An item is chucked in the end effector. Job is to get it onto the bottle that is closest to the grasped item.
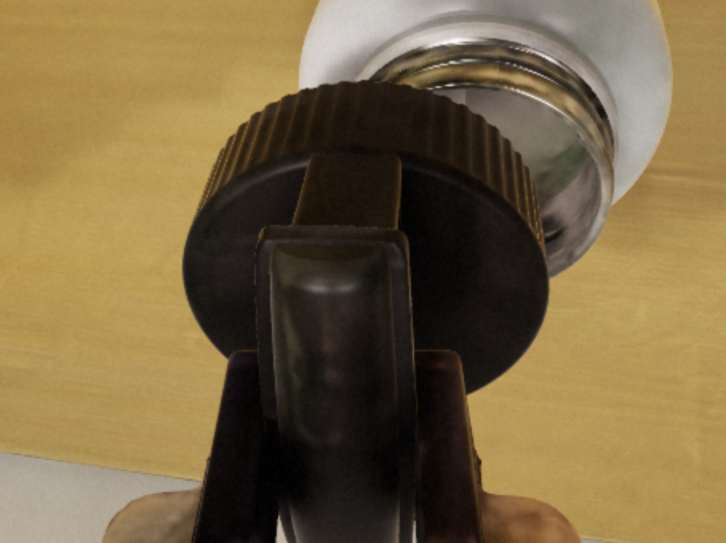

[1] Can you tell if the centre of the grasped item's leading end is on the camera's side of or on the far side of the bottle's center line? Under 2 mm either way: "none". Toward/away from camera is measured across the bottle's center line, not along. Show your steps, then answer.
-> Leading end at (370, 222), bottle at (468, 199)
Gap along the axis ≈ 13.0 mm
Pushed straight on, it lands at (379, 184)
Its miss has a component of 0.4 px towards the camera
Scale that way ≈ 3.63 px/mm
Offset = 0.4 / 3.63 = 0.1 mm
Answer: none

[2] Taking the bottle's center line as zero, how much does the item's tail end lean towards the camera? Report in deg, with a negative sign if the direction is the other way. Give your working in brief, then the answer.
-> If it were straight, the item would be seen about 41° from end-on
It's seen about 40° from end-on
Its tail end leans 41 - 40 = 1° towards the camera, so its leading end points away from the camera
Answer: 1

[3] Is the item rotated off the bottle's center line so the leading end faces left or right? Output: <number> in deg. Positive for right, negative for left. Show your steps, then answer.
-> Leading end at (370, 222)
50 mm back along its center line: (349, 422)
If it were straight, that would be at (322, 420)
The difference has a component of 27.3 px right
At about 6.21 px/mm, that's 27.3 / 6.21 = 4.4 mm
Its tail end leans asin(4.4 / 50) = 5° that way, so its leading end points left
Answer: -5
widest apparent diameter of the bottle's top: 276 px
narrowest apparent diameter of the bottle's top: 213 px
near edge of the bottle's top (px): (495, 81)
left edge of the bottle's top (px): (334, 176)
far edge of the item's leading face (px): (356, 333)
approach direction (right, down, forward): [0.18, -0.65, 0.74]
